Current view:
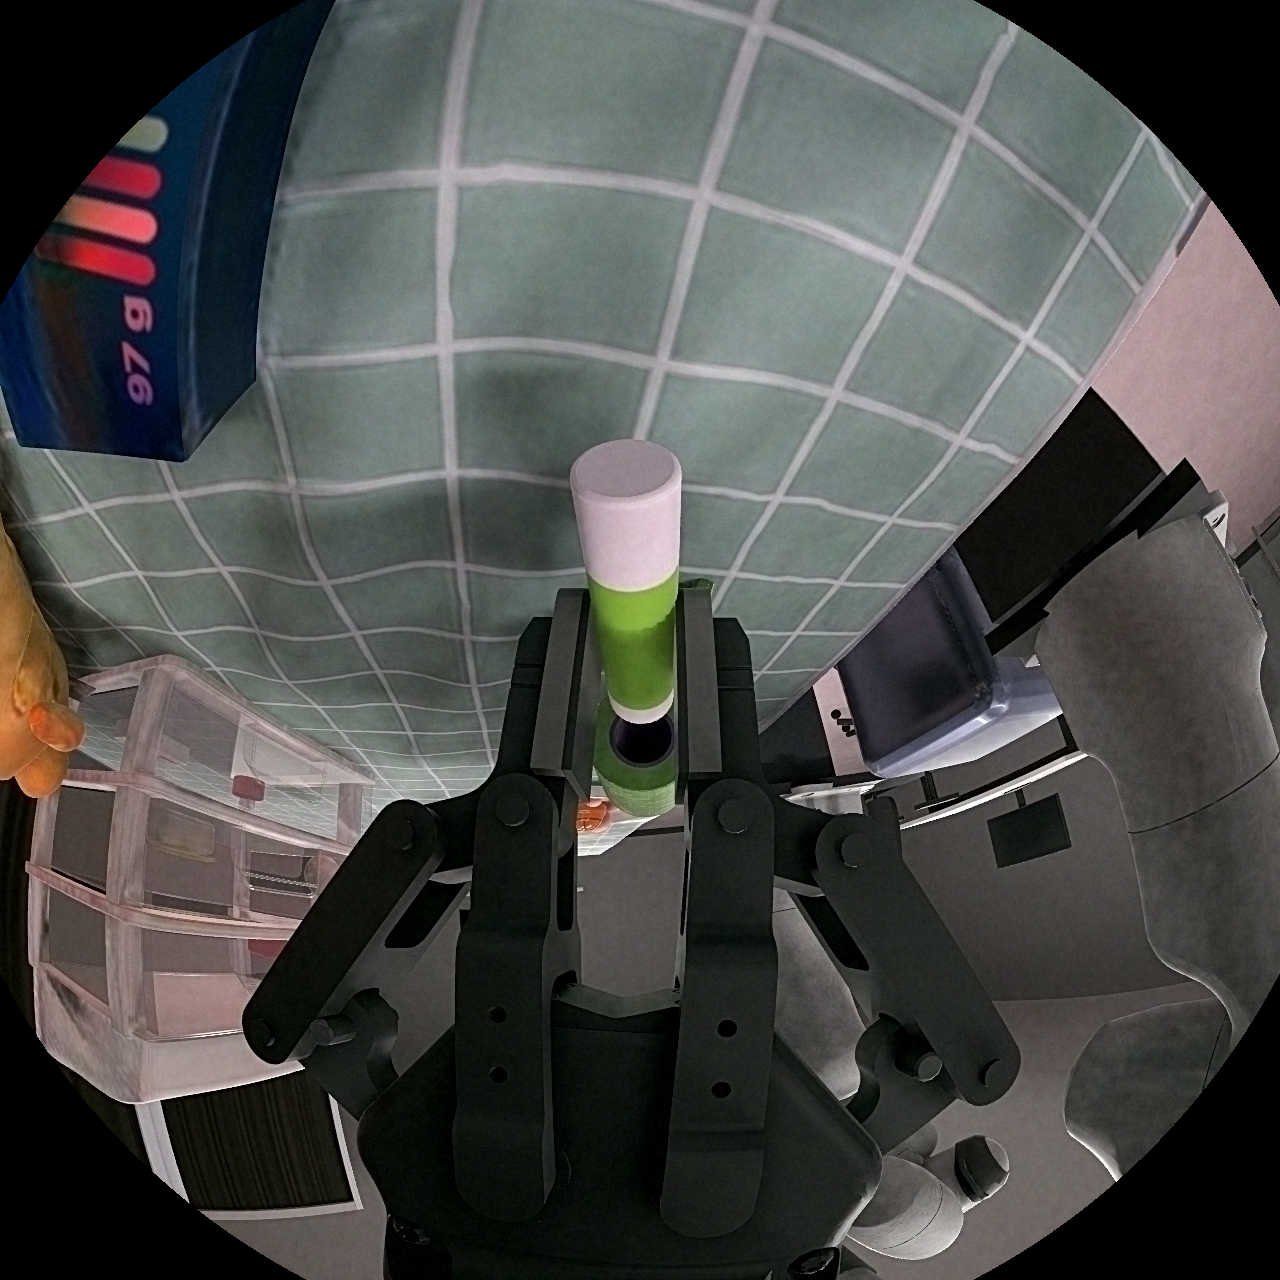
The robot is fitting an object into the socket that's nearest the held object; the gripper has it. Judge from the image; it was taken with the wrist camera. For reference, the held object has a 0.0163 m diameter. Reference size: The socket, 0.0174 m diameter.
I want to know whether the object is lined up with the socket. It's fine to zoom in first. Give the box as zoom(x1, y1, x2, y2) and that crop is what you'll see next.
zoom(440, 460, 780, 800)
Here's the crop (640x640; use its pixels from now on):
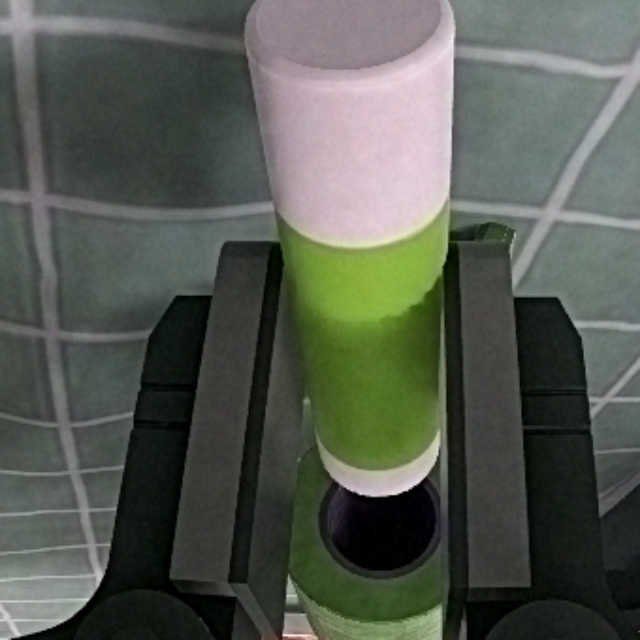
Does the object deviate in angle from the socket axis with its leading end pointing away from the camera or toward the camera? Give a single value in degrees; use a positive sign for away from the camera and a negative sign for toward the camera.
-5
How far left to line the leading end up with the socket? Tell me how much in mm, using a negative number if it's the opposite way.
0.3
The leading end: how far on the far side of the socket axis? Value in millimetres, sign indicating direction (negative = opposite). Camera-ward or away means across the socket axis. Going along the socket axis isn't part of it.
2.0
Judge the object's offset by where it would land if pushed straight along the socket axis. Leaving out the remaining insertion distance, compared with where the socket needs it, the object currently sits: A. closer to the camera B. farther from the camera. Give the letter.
B
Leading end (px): (379, 444)
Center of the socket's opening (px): (381, 518)
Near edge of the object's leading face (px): (382, 499)
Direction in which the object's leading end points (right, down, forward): [0.04, 0.57, 0.82]
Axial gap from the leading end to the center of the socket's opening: 25.7 mm
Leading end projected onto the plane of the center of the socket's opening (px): (382, 506)
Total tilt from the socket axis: 5°
